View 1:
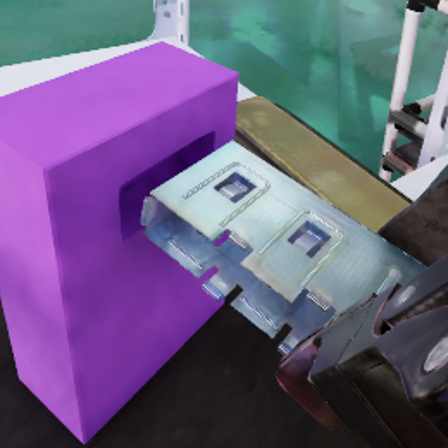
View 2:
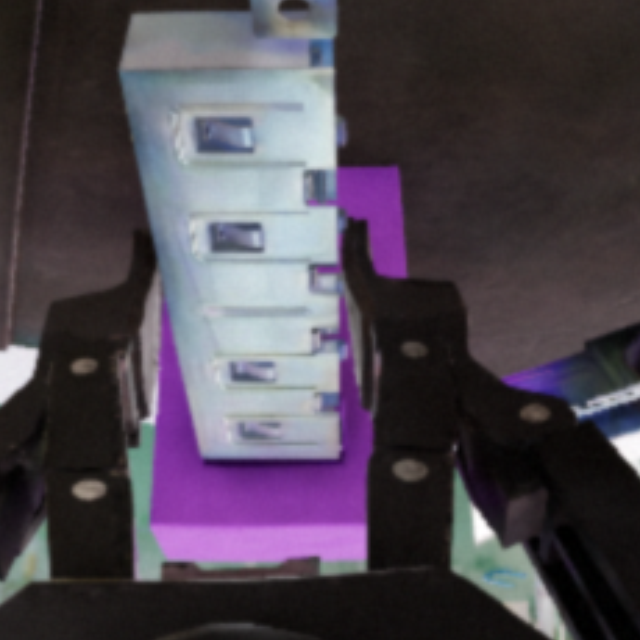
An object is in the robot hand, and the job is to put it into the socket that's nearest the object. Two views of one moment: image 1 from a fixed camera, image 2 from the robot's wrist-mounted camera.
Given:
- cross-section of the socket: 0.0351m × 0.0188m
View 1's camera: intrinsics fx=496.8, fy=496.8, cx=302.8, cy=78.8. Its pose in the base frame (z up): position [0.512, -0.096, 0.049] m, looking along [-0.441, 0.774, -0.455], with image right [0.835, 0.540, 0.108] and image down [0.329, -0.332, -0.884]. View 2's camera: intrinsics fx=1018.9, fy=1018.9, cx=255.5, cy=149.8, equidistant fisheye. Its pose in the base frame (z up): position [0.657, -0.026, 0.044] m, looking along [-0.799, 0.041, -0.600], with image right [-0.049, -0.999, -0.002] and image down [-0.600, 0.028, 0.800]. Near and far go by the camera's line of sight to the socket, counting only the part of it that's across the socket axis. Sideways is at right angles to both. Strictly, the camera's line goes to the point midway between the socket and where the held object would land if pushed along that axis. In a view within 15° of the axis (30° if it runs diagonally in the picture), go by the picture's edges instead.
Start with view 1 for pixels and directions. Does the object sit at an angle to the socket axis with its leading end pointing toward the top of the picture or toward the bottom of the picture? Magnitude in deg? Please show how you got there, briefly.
Leading end at [186, 181]
50 mm back along its center line: [339, 299]
If it were straight, that would be at [347, 273]
The difference has a component of 26.8 px toward the bottom of the picture
At about 4.55 px/mm, that's 26.8 / 4.55 = 5.9 mm
Its tail end leans asin(5.9 / 50) = 7° that way, so its leading end points toward the top of the picture
=> 7° up
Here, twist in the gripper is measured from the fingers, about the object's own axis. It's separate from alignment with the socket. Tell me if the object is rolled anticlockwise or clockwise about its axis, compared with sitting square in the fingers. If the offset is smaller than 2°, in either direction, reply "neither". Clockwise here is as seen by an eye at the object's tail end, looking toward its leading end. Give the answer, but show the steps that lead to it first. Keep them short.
Across its leading end, its midline runs from [140, 211] to [224, 156]
Square in the fingers, that would run from [140, 213] to [225, 154]
So it's rolled about 3° clockwise
=> clockwise
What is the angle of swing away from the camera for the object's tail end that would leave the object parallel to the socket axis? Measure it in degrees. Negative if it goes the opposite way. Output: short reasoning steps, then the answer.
If it were straight, the object would be seen about 57° from end-on
It's seen about 65° from end-on
Its tail end leans 65 - 57 = 8° further from the camera, so its leading end points nearer to the camera
=> -8
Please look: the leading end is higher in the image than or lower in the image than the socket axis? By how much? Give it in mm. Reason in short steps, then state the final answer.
Leading end at [186, 181], socket at [171, 181]
Gap along the axis ≈ 6.0 mm
Pushed straight in, it lands at [170, 172]
Its miss has a component of 7.8 px toward the top of the picture
Scale that way ≈ 3.76 px/mm
Offset = 7.8 / 3.76 = 2.1 mm
=> 2.1 mm higher
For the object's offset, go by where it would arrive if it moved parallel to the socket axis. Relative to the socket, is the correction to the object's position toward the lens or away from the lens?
Away from the lens
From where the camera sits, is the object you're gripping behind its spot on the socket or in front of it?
In front
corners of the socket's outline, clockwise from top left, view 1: [117, 185], [215, 128], [212, 178], [121, 242]
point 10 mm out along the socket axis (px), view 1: [198, 197]
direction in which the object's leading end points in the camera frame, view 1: [-0.80, -0.49, 0.35]
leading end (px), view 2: [271, 434]
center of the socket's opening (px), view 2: [271, 429]
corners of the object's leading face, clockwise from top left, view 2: [205, 407], [340, 407], [340, 462], [201, 461]
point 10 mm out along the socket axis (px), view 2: [269, 414]
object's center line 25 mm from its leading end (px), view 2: [267, 373]
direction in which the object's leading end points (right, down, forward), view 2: [0.05, 0.74, 0.68]
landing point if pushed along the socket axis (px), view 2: [272, 443]
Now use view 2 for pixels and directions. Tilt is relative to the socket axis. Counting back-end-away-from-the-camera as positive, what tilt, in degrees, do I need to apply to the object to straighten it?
-11 degrees
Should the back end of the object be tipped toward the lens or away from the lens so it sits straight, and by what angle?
Toward the lens, 11°
